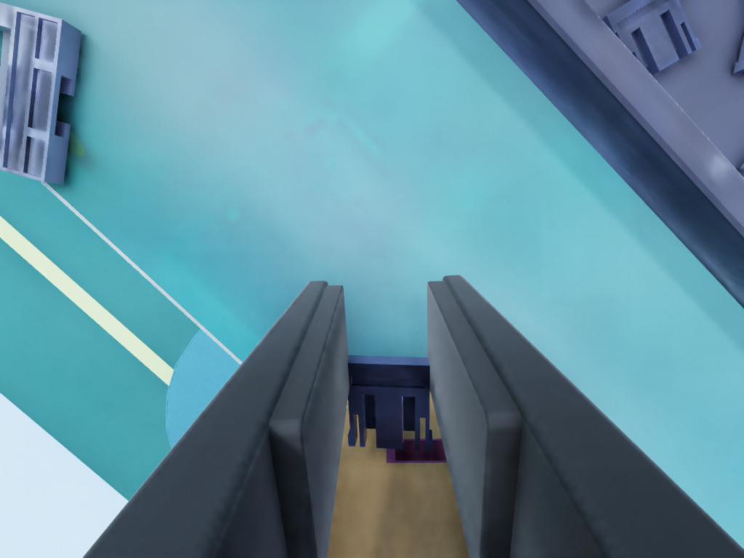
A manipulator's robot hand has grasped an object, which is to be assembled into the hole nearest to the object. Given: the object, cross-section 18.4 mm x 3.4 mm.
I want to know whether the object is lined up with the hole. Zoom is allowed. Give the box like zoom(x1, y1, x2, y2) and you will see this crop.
zoom(150, 148, 560, 558)
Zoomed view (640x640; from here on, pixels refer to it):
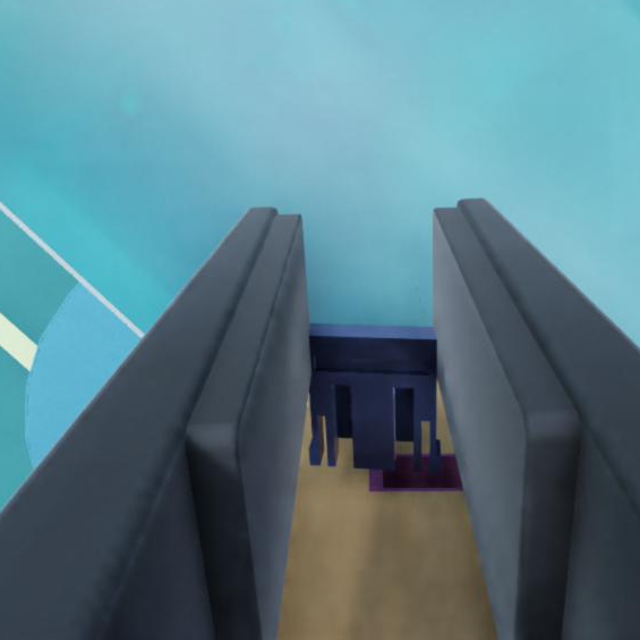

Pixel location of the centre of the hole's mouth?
(457, 471)

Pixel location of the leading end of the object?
(375, 460)

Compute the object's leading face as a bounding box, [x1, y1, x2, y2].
[310, 448, 440, 473]

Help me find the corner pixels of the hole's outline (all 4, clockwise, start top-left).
(382, 456), (526, 455), (541, 487), (383, 488)

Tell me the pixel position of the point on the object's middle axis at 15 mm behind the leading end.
(372, 368)

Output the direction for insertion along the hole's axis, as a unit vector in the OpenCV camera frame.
[0.03, 0.99, 0.15]

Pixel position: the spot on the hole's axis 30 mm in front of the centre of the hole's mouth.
(457, 277)

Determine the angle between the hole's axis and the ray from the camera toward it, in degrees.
56

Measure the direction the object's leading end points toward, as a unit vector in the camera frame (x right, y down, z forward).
[0.04, 0.96, 0.27]

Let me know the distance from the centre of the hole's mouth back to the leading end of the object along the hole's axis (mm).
4.1

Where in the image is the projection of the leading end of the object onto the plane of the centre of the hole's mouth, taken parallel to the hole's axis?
(376, 486)

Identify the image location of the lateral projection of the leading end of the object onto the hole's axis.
(457, 445)

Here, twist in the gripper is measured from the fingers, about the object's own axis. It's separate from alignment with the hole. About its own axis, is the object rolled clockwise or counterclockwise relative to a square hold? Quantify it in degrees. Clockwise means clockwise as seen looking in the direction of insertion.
7° clockwise

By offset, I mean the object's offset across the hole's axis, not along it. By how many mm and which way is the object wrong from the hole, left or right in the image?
12.0 mm left

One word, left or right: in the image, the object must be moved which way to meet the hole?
right

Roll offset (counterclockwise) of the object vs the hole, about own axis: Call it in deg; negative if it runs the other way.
-6

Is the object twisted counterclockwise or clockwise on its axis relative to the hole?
clockwise

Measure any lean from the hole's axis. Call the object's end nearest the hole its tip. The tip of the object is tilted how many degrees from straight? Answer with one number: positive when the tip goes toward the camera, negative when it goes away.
-7°

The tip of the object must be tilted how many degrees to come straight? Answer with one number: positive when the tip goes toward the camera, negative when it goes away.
+7°

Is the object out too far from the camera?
No
